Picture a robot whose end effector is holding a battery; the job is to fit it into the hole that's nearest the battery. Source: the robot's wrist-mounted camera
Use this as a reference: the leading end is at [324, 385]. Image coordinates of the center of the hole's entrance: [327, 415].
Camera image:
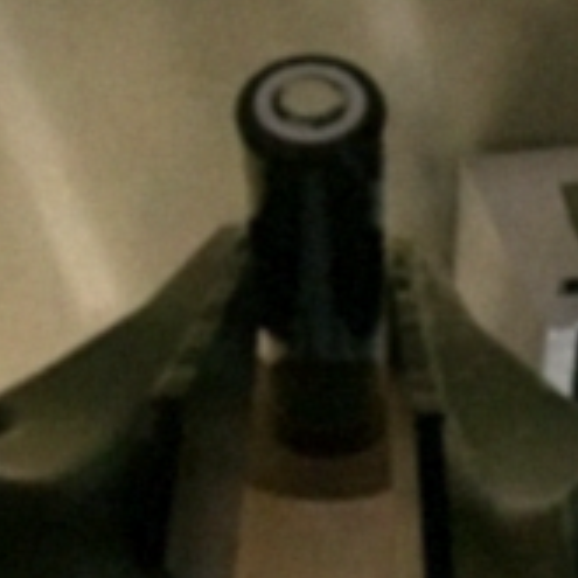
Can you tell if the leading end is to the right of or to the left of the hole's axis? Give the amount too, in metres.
0.000 m

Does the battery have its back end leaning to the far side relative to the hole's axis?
no

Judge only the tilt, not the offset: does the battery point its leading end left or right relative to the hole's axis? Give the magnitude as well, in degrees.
0.6 deg right

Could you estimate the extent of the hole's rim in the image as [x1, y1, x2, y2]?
[263, 376, 391, 458]

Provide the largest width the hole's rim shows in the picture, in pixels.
128

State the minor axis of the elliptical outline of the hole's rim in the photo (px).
82

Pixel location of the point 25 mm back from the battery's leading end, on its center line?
[320, 299]

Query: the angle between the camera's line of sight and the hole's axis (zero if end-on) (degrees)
49.5

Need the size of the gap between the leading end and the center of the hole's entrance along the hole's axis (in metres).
0.006

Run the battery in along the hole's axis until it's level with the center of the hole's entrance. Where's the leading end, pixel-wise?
[325, 413]
